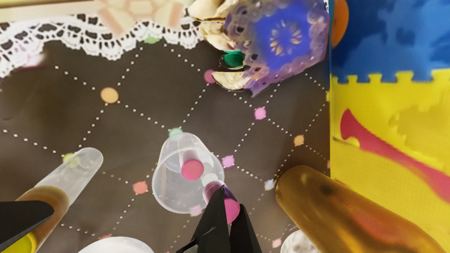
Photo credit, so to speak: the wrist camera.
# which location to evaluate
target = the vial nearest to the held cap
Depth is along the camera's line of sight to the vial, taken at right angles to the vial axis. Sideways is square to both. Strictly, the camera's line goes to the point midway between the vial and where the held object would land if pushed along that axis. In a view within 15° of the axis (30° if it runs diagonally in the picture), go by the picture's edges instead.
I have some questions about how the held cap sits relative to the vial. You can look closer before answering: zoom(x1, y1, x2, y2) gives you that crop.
zoom(160, 140, 260, 240)
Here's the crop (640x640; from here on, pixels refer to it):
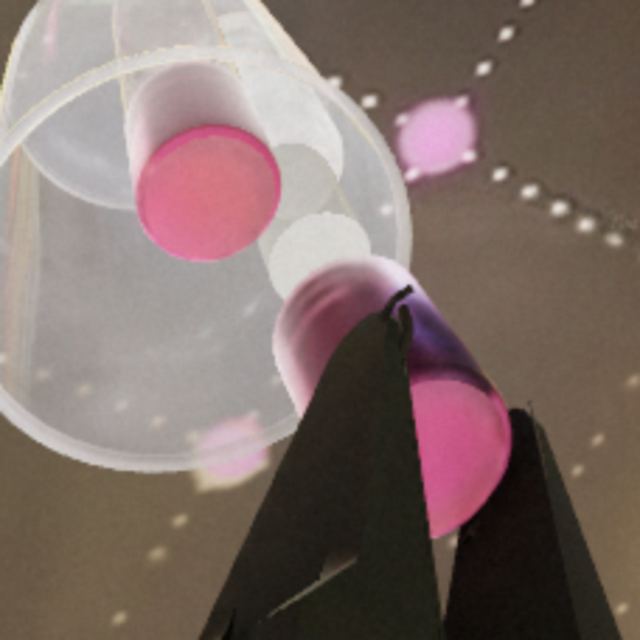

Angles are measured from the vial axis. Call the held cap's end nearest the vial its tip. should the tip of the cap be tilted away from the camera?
no

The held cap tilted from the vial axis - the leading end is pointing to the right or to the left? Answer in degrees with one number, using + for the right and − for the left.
-4

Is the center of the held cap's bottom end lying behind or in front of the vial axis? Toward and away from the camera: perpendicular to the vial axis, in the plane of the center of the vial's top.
in front
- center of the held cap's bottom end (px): (351, 330)
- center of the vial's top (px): (320, 261)
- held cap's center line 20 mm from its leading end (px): (414, 436)
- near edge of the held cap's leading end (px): (322, 264)
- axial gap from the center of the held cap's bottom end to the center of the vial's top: 1.88 cm
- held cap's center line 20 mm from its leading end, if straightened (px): (403, 449)
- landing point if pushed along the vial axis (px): (314, 246)
